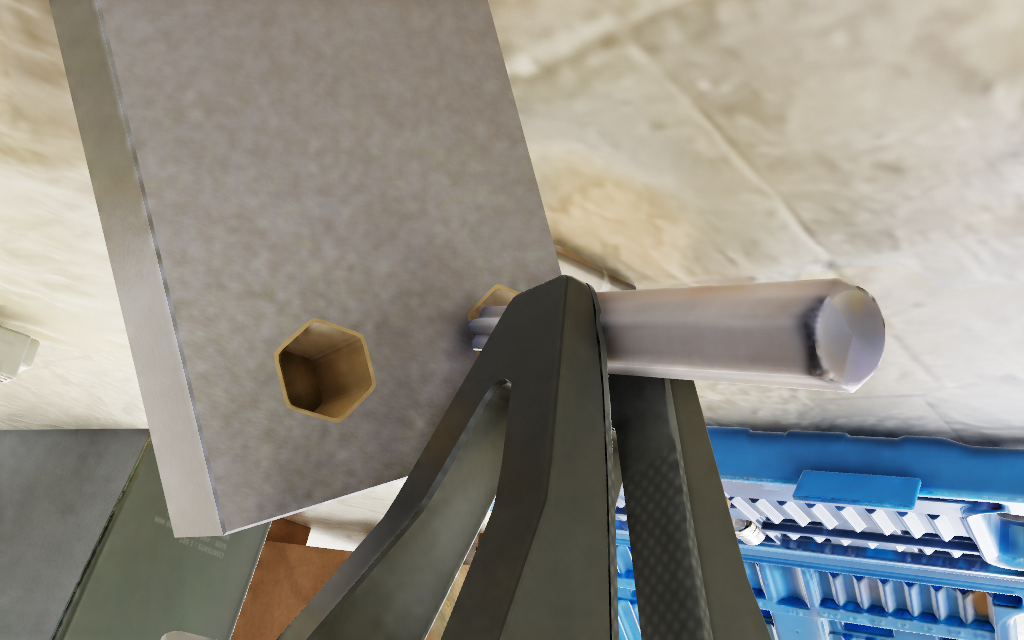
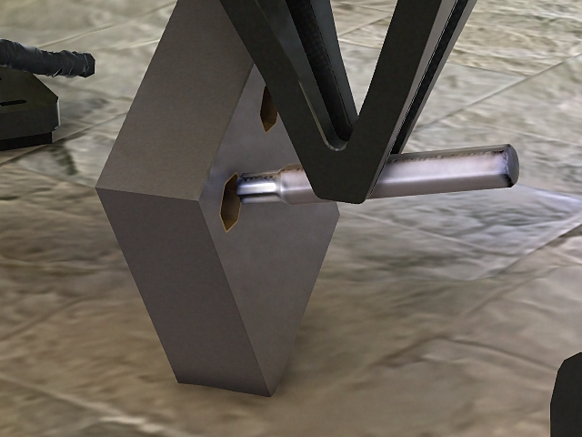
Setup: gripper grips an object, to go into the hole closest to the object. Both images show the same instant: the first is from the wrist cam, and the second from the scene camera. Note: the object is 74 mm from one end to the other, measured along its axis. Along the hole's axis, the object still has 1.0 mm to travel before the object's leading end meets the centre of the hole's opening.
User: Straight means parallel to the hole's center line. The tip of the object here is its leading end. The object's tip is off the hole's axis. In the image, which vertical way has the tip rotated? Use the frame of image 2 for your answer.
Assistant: Down
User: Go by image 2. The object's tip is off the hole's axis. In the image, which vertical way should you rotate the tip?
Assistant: Up
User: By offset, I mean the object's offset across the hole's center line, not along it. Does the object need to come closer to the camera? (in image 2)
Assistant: Yes.
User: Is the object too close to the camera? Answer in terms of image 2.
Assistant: No.
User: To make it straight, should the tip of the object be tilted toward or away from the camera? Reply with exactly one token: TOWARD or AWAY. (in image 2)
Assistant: TOWARD
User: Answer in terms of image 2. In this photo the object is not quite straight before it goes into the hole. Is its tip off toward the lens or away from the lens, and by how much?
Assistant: Away from the lens, 5°
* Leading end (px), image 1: [487, 331]
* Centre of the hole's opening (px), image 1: [509, 329]
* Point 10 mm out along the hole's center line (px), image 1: [542, 317]
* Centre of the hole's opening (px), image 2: [231, 202]
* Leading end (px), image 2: [241, 189]
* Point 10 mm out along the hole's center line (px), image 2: [267, 206]
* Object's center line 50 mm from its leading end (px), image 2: [421, 173]
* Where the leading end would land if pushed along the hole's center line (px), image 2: [237, 188]
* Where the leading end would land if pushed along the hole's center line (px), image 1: [484, 332]
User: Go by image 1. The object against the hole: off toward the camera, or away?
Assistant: toward the camera
